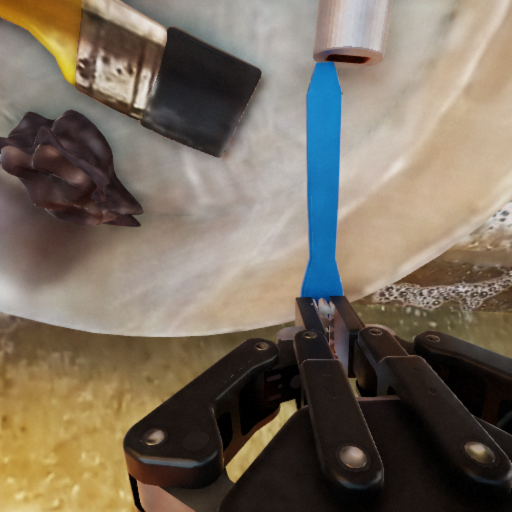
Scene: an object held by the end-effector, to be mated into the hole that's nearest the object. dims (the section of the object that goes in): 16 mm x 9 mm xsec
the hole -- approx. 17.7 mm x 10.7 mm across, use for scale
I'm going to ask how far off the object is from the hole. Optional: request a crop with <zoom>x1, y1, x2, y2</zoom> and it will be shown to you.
<zoom>250, 20, 410, 180</zoom>
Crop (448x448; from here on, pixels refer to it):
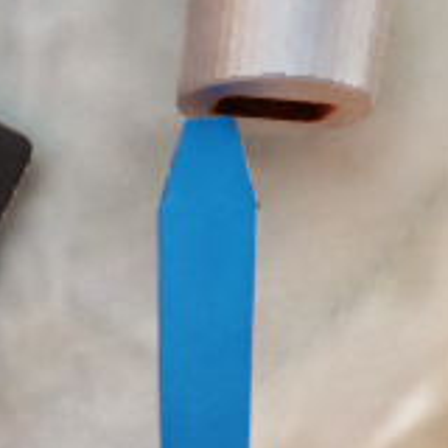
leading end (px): (207, 123)
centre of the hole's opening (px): (272, 109)
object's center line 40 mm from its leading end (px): (205, 384)
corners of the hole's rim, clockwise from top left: (224, 94), (339, 104), (317, 123), (209, 113)
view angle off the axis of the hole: 76 degrees
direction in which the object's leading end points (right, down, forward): [-0.03, -0.98, -0.21]
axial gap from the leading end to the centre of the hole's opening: 2.1 mm
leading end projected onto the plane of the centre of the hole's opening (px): (209, 108)
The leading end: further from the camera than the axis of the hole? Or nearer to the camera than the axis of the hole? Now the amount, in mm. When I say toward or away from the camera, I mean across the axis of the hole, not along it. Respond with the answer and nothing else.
further, 0.4 mm
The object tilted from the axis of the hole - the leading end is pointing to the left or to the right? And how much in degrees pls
left, 7 degrees
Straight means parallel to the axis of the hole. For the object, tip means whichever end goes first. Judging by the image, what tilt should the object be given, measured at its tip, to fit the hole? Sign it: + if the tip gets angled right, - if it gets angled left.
7°
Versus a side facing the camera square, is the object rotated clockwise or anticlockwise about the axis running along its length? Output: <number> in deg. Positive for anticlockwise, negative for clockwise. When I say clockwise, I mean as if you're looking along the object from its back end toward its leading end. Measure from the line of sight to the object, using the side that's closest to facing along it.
-5
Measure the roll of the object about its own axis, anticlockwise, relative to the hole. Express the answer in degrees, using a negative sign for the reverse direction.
+7
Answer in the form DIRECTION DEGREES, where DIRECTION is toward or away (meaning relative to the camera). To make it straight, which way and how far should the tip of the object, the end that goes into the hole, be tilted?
toward 3
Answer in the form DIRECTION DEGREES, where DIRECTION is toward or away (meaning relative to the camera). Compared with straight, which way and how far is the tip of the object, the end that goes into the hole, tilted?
away 3
